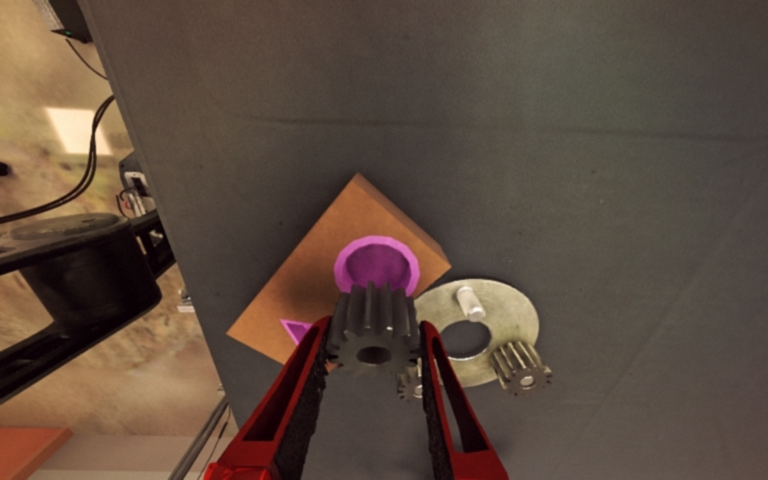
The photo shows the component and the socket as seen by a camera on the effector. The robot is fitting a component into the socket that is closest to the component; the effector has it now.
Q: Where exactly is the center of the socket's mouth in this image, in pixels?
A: (376, 274)

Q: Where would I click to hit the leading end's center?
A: (375, 308)

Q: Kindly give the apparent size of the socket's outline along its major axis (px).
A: 69

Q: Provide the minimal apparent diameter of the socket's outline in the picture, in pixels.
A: 59

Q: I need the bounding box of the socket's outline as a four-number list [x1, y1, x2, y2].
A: [342, 243, 411, 302]

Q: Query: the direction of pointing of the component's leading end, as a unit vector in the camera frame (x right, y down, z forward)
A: [-0.01, -0.56, 0.83]

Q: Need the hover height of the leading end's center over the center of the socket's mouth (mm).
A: 33.3

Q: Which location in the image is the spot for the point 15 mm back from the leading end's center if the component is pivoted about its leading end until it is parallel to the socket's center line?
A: (374, 330)

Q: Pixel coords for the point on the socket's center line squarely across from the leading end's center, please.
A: (375, 309)

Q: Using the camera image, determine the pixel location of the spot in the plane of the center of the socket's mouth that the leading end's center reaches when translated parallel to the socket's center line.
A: (377, 274)

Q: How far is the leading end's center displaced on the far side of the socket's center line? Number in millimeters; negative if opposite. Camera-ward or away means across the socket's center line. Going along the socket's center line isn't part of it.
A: -0.2

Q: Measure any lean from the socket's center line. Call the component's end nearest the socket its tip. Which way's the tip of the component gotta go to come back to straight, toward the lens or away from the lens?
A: Away
